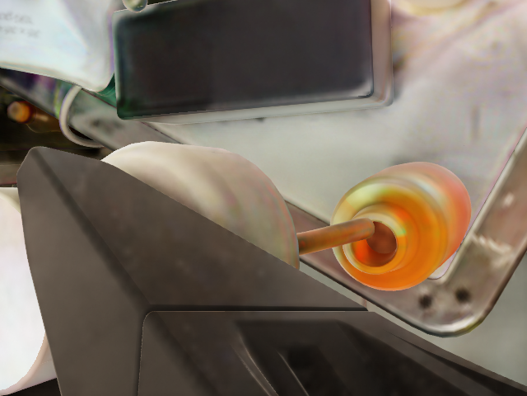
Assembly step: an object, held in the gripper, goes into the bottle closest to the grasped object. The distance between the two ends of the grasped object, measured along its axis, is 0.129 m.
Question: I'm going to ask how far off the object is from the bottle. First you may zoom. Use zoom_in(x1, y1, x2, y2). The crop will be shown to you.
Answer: zoom_in(310, 170, 450, 310)
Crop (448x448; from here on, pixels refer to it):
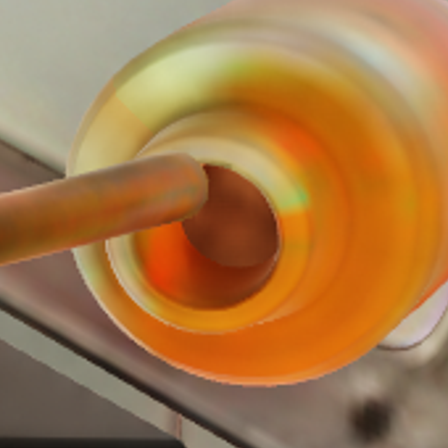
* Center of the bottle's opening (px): [203, 235]
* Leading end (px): [178, 185]
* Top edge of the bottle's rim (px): [205, 162]
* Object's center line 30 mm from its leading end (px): [58, 203]
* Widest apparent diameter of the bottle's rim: 149 px
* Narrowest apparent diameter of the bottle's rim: 139 px
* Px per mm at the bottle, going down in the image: 9.9
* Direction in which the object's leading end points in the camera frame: [0.49, 0.00, 0.87]
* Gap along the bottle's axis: 3.6 mm
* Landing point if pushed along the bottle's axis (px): [187, 180]
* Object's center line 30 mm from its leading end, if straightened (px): [90, 237]
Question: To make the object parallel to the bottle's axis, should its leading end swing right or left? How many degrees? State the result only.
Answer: Left, 5.5°
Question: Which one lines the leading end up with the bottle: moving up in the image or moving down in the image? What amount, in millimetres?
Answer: Down, 5.5 mm
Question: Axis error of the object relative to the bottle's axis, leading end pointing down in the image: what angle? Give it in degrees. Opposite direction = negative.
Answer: 4.9
